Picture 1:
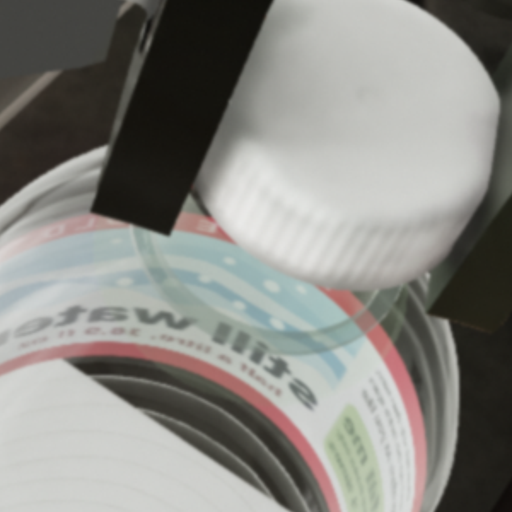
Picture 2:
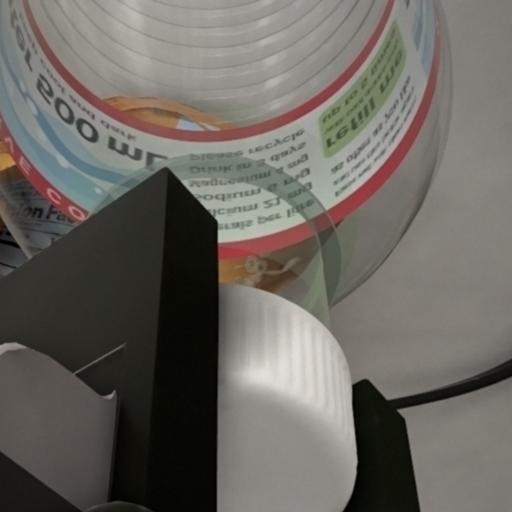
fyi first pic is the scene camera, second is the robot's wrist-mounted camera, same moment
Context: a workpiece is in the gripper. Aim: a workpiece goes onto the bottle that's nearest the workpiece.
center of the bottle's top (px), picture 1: (275, 227)
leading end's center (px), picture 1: (333, 164)
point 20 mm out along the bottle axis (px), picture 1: (331, 109)
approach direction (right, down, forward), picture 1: [-0.44, 0.49, 0.75]
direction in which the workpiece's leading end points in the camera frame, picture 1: [-0.44, 0.47, 0.77]
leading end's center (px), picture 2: (206, 393)
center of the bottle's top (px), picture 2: (207, 276)
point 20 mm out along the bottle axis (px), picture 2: (208, 411)
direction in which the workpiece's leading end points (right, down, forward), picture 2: [0.05, -0.66, 0.75]
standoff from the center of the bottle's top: 14.7 mm
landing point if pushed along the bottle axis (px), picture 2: (205, 297)
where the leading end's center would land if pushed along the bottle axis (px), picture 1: (292, 248)

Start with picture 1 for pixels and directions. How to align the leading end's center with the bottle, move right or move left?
left

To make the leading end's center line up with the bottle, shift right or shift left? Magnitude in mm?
left, 2.4 mm

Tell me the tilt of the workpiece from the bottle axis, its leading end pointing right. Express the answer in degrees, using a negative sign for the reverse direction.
-0.6

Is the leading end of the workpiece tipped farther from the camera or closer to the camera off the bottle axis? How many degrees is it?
farther, 1.5°

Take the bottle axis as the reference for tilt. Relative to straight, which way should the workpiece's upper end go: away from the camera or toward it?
Its upper end should go away from the camera.

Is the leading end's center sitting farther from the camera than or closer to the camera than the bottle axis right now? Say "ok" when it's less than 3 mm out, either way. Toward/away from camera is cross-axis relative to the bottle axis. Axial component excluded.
ok

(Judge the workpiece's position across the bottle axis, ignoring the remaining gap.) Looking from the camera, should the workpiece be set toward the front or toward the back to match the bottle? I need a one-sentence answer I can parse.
It should be set toward the back.

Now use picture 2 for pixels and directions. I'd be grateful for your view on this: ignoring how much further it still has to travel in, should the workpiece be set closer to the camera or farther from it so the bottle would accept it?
closer

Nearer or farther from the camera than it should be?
farther
